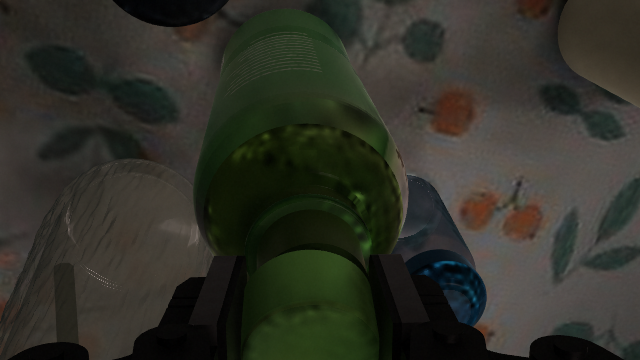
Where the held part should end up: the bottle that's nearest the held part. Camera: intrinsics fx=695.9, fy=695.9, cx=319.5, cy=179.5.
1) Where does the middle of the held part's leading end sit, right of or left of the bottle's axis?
Left
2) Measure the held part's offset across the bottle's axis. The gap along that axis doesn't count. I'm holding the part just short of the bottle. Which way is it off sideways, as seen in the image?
Left.
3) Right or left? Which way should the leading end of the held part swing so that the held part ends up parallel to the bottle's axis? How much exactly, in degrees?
Left, 1.4 deg
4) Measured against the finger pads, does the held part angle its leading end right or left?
Left
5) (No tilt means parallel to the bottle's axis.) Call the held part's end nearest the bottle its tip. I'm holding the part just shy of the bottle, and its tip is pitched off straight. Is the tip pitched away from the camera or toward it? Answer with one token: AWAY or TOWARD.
TOWARD
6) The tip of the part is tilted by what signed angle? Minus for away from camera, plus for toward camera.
+6.6°
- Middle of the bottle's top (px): x=313, y=293
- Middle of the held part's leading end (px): x=307, y=302
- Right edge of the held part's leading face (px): x=372, y=295
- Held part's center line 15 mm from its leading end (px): x=310, y=349
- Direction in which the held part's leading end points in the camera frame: [-0.06, -0.50, 0.86]
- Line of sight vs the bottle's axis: 32.9 deg
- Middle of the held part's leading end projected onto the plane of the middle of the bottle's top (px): x=306, y=295
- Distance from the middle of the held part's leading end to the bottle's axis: 2 mm
